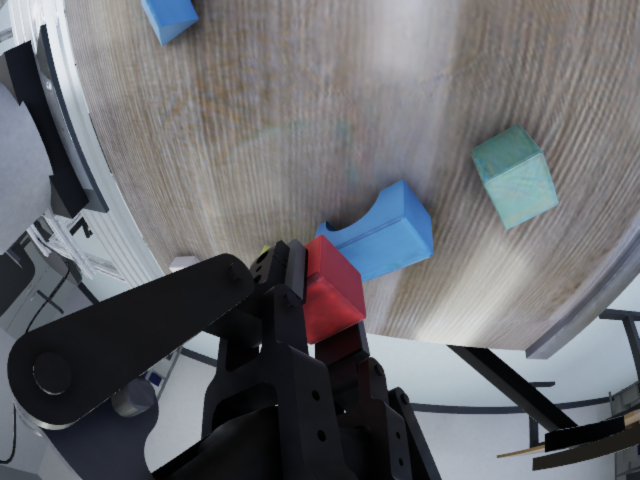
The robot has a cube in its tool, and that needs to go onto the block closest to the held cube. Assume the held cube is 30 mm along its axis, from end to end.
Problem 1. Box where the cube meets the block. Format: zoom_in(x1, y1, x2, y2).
zoom_in(140, 60, 480, 400)
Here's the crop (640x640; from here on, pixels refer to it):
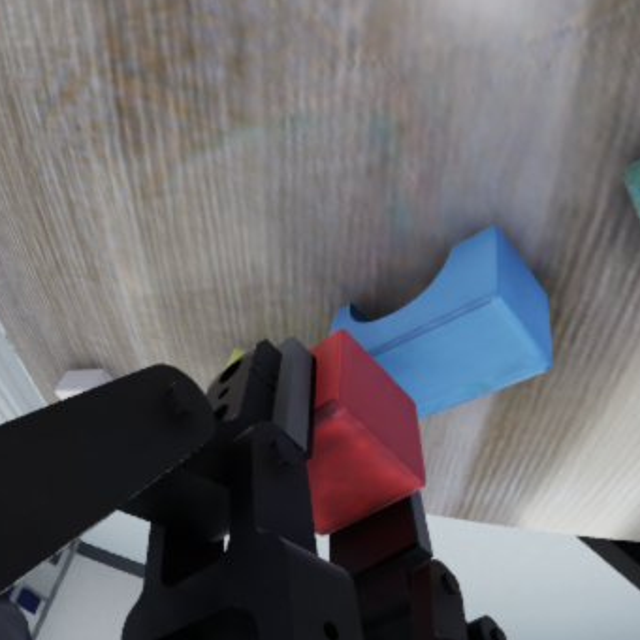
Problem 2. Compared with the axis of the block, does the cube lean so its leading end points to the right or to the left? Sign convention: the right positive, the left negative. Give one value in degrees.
-8.9
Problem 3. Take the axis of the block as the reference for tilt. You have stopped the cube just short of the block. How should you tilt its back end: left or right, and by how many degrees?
Left, 8.9°
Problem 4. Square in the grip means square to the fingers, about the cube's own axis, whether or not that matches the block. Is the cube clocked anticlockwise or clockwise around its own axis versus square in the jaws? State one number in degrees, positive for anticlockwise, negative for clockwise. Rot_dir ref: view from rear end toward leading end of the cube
0.4
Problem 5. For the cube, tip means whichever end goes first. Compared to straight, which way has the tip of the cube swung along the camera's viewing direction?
Away from the camera
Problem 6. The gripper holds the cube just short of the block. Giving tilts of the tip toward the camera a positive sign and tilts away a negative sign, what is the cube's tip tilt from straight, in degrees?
-15.5°
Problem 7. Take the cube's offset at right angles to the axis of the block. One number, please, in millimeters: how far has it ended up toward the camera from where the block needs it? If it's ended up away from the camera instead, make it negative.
+1.9 mm
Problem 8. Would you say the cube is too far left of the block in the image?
Yes
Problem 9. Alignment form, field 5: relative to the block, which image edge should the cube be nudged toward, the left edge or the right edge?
Right edge
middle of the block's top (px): [428, 376]
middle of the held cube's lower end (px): [334, 394]
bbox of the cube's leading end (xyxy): [252, 322, 416, 454]
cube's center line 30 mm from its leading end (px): [327, 481]
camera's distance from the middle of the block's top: 14.3 cm
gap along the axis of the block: 14.2 mm
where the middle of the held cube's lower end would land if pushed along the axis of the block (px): [346, 354]
